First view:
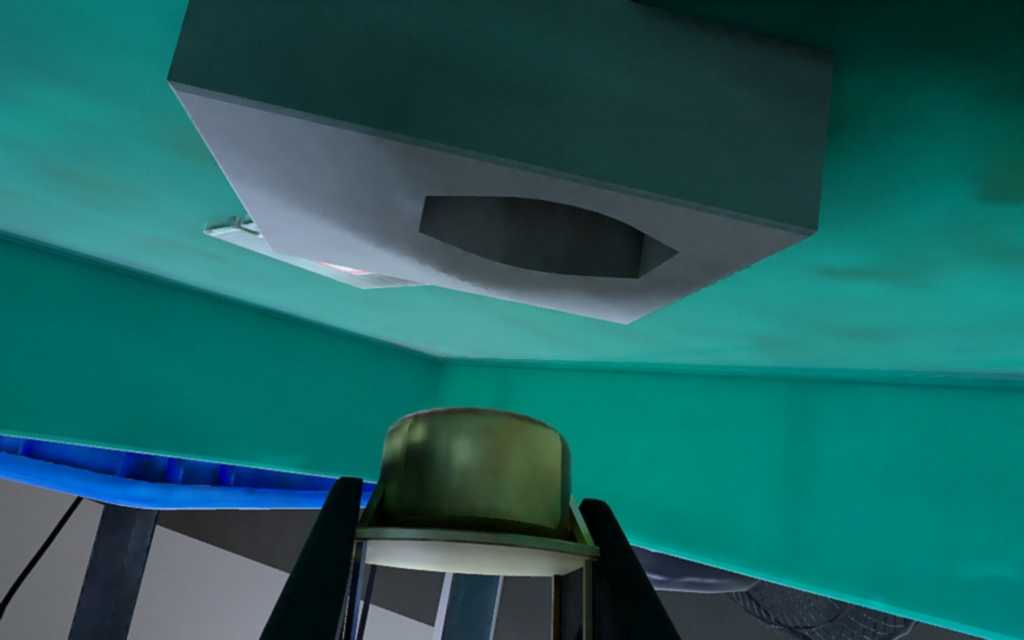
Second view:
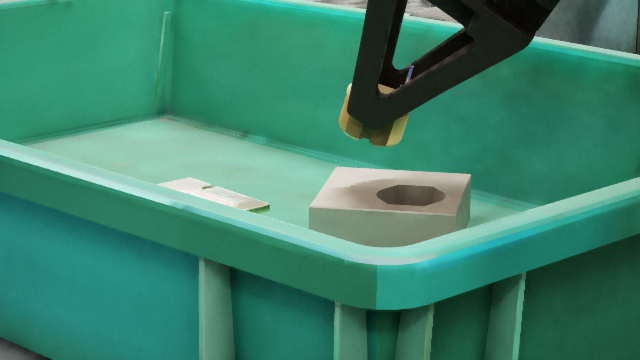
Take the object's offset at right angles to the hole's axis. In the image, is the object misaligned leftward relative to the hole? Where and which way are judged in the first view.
Yes

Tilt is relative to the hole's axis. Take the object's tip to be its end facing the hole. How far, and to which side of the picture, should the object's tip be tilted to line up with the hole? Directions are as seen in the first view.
6° to the right

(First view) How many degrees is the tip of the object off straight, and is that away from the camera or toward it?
16°, away from the camera

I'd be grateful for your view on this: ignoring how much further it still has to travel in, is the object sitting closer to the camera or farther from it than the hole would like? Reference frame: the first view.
farther

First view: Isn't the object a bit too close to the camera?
No
